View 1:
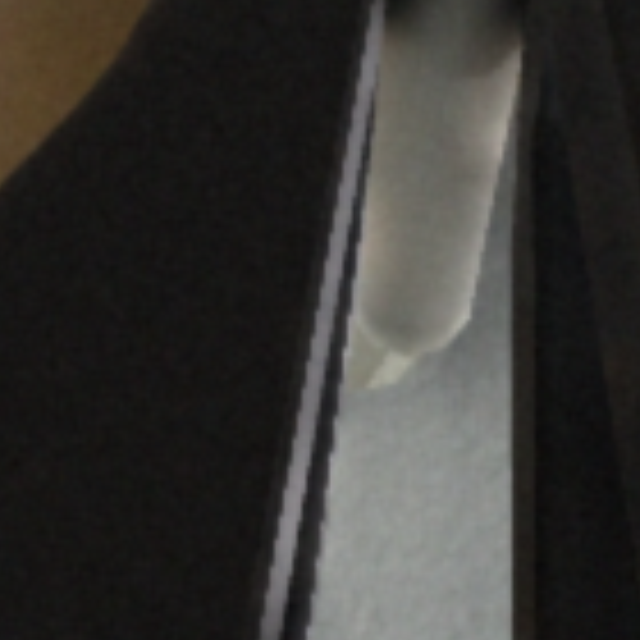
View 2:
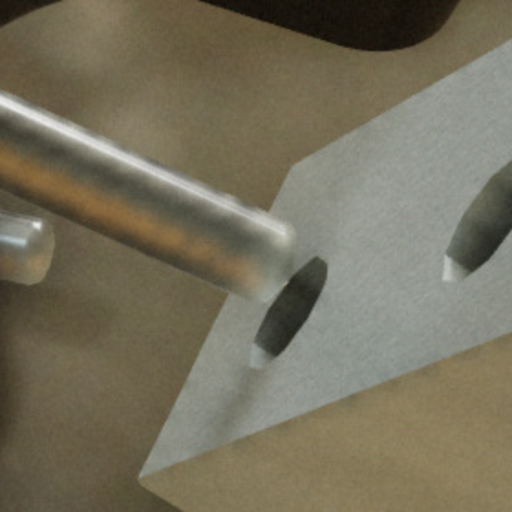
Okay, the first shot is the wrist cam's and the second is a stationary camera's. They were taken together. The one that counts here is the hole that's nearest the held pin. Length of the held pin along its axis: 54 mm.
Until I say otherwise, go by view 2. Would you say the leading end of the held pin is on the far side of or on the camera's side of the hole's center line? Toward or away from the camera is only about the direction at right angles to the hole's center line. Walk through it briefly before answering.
View 2: leading end at (281, 268), hole at (288, 312)
View 1: leading end at (408, 304), hole at (346, 304)
Let g be the gap along the axis, d the offset away from view 2's camera, and s the offset downward in view 2
s ≈ -2.7 mm
In view 2 it looks 2.4 mm out along the axis: 0.96 g + 0.28 d = 2.4
In view 1 it looks 1.9 mm out along the axis: 0.38 g + 0.89 d + 0.26 s = 1.9
Solving: g = 1.9 mm, d = 2.1 mm
Final answer: far side
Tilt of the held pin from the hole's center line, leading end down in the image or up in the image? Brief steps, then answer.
Leading end at (281, 268)
20 mm back along its center line: (65, 169)
If it were straight, that would be at (76, 136)
The difference has a component of 34.0 px down in the image
At about 12.71 px/mm, that's 34.0 / 12.71 = 2.7 mm
Its back end leans asin(2.7 / 20) = 8° that way, so its leading end points up in the image
Final answer: up
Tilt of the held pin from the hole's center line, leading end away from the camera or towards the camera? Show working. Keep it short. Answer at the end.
If it were straight, the held pin would be seen about 75° from end-on
It's seen about 69° from end-on
Its back end leans 75 - 69 = 6° towards the camera, so its leading end points away from the camera
Final answer: away
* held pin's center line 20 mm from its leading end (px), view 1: (428, 169)
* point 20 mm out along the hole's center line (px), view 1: (420, 181)
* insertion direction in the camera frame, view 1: [-0.23, 0.47, 0.85]
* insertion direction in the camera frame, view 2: [0.83, 0.51, 0.24]
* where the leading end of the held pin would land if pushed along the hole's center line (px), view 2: (300, 280)
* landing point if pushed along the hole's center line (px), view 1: (401, 315)
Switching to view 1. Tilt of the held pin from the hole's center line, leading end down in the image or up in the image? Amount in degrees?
1° down
